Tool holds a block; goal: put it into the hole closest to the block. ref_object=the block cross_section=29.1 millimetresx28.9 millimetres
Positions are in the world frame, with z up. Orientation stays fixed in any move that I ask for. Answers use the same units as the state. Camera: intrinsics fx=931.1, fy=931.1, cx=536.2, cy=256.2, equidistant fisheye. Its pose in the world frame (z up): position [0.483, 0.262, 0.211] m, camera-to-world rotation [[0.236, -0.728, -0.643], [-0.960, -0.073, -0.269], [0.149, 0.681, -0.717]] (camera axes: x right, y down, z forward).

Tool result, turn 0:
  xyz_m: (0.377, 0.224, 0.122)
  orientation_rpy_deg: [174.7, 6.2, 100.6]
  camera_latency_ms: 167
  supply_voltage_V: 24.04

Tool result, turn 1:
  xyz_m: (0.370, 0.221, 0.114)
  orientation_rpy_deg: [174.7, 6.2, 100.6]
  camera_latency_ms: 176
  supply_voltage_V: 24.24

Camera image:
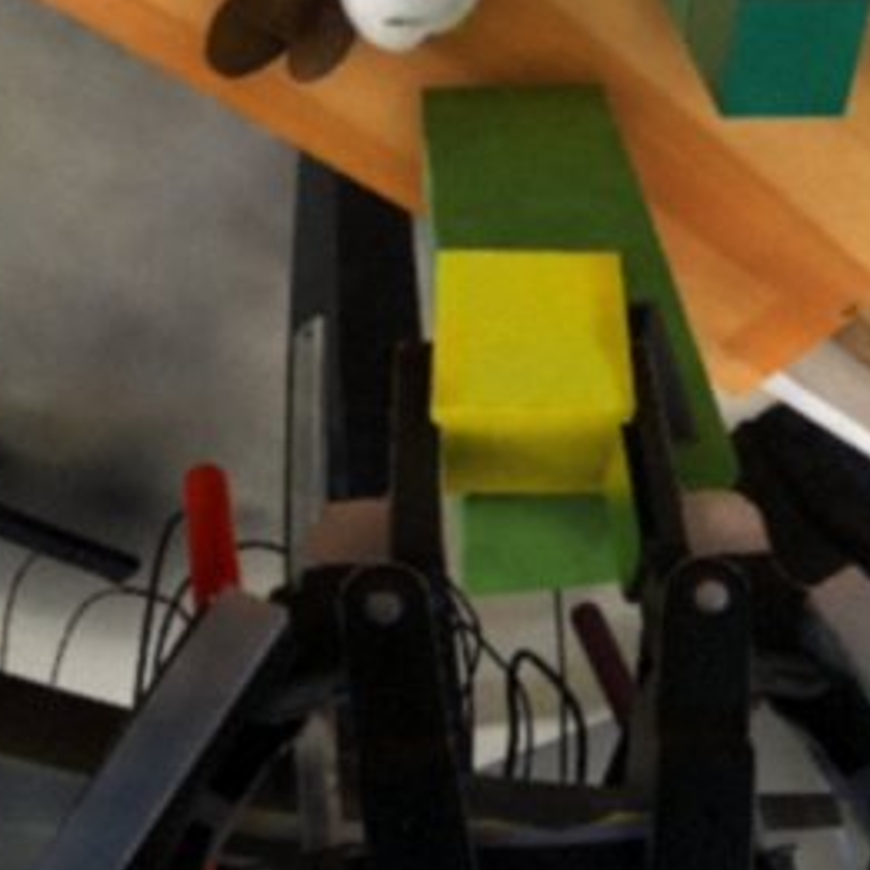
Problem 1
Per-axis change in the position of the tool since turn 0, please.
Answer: (-0.007, -0.003, -0.008)
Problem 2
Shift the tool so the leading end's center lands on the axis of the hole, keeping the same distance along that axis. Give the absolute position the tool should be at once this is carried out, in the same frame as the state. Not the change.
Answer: (0.372, 0.207, 0.102)
